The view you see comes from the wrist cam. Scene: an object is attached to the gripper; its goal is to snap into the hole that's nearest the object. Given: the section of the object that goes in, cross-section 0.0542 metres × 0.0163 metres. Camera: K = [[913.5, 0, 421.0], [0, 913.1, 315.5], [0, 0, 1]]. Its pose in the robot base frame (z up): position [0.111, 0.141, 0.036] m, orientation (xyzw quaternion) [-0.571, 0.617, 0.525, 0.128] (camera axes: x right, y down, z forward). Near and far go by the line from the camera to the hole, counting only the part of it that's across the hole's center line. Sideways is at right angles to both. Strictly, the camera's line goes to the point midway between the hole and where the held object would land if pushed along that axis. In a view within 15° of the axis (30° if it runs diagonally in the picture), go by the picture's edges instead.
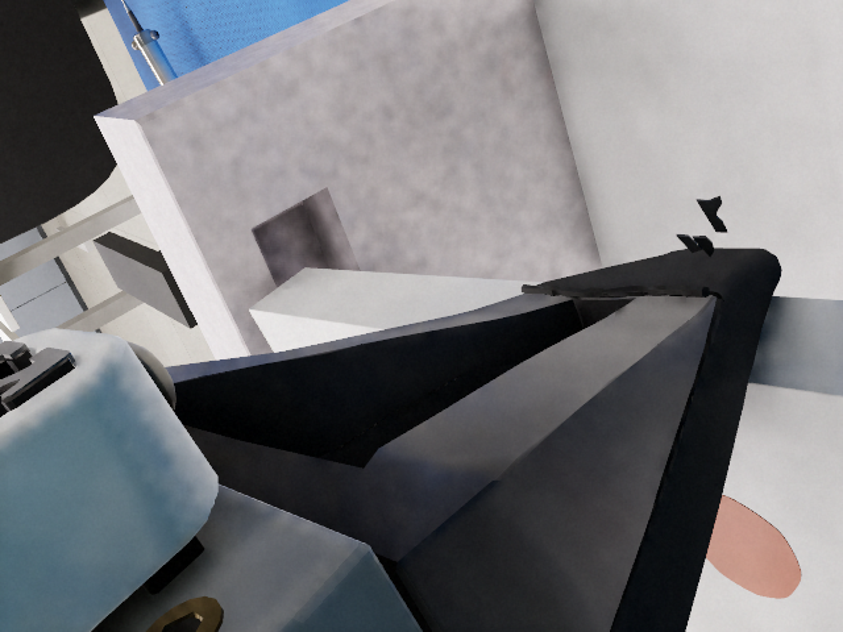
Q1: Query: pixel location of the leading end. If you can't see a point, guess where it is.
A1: (334, 387)

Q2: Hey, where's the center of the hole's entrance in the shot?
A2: (337, 319)

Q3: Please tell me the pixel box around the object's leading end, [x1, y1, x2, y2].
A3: [247, 267, 409, 499]

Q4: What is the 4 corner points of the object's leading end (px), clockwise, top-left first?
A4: (247, 309), (304, 267), (409, 455), (361, 499)

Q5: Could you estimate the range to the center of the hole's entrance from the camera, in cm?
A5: 21.3 cm

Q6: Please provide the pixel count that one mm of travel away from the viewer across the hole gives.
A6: 3.6

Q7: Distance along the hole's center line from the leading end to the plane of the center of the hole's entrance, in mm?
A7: 7.6 mm

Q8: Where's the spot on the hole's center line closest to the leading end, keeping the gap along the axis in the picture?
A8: (353, 326)

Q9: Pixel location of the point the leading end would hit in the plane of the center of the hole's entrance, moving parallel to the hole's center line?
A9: (317, 378)

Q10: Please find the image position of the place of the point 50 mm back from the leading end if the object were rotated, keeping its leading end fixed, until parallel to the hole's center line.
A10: (469, 460)

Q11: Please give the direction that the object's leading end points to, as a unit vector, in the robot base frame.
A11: [-0.10, 0.99, 0.09]

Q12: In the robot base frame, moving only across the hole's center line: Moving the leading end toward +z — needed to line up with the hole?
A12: No

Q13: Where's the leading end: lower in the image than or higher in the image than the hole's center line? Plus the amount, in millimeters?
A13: Lower, 14.3 mm

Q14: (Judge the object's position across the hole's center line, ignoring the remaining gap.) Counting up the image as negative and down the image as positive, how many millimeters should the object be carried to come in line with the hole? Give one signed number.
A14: -14.3 mm

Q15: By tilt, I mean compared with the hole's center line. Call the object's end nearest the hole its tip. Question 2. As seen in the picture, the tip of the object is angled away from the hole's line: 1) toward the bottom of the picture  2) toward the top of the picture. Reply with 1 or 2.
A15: 1

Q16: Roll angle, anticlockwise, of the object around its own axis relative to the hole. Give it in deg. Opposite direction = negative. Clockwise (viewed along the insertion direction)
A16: 4

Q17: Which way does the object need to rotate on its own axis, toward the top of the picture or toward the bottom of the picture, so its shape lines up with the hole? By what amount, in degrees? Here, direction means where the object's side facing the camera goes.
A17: Up, 4 degrees

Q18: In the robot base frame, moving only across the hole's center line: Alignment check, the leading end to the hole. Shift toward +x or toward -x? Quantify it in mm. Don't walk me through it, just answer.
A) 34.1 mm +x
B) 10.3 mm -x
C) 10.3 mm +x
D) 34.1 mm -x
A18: C

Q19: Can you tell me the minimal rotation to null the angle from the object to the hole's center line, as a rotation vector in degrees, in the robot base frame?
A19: [-5, 0, -6]
